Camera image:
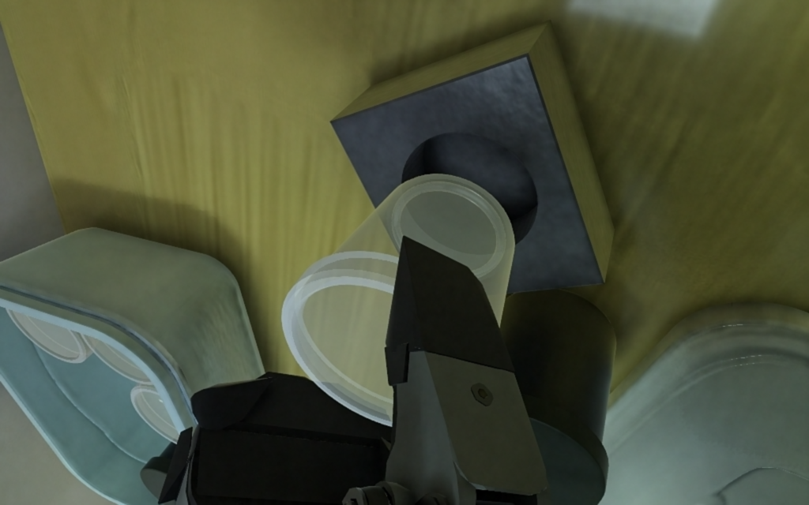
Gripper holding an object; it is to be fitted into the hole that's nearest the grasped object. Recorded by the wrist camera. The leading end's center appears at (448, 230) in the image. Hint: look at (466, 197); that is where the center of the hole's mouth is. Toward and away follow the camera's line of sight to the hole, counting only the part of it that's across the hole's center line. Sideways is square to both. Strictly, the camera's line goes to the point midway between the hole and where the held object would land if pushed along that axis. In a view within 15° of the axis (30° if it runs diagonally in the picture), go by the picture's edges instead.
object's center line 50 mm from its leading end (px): (391, 339)
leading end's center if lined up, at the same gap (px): (450, 225)
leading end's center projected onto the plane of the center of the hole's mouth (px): (464, 202)
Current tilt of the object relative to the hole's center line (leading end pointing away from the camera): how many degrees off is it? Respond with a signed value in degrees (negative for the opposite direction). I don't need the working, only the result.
0
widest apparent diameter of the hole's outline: 141 px
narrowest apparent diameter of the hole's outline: 116 px
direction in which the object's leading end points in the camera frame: [0.35, -0.60, 0.72]
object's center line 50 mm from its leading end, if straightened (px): (387, 336)
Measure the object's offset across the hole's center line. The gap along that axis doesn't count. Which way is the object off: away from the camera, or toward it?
away
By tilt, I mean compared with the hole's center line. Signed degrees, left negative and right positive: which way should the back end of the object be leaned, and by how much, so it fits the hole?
-2°
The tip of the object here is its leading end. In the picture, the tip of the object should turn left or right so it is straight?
right
